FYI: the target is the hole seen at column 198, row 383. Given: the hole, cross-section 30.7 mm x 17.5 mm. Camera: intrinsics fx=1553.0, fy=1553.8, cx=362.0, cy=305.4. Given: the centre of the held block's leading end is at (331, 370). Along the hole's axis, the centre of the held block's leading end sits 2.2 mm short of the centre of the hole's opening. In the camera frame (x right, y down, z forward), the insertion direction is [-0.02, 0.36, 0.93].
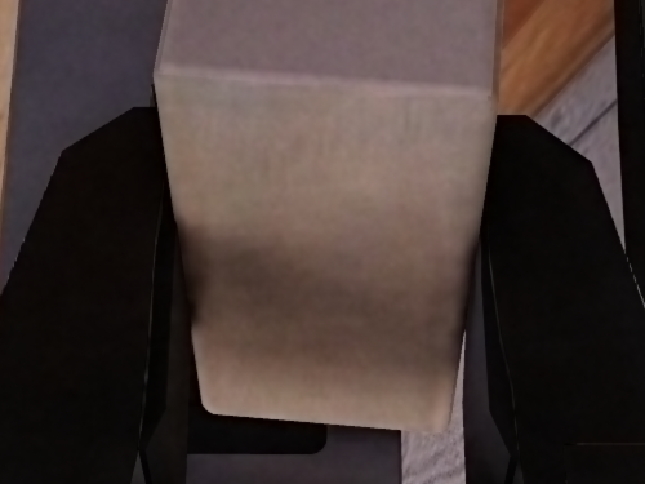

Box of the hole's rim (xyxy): [65, 314, 327, 454]
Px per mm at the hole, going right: 8.4
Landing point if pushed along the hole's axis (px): (330, 376)
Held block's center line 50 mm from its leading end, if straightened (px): (333, 187)
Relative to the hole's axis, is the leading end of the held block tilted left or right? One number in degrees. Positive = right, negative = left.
-1
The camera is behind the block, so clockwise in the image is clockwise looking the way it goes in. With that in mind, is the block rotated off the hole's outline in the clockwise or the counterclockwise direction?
It's rotated off in the clockwise direction.
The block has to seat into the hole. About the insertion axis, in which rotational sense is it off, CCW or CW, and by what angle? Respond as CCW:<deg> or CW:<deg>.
CW:5
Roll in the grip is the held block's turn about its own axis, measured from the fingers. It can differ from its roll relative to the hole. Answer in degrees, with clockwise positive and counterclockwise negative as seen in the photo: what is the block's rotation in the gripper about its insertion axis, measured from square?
+5°
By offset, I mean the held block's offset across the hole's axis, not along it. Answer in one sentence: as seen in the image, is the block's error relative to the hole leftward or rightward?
Its error is rightward.
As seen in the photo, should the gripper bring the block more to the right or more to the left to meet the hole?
It should bring it more to the left.
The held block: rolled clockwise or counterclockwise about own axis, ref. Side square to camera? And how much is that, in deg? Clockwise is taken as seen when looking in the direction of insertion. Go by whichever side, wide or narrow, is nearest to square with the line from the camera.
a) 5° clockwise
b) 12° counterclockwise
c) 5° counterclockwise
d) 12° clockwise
a
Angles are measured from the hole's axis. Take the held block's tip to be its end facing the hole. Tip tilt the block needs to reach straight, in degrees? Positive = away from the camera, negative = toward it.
+10°
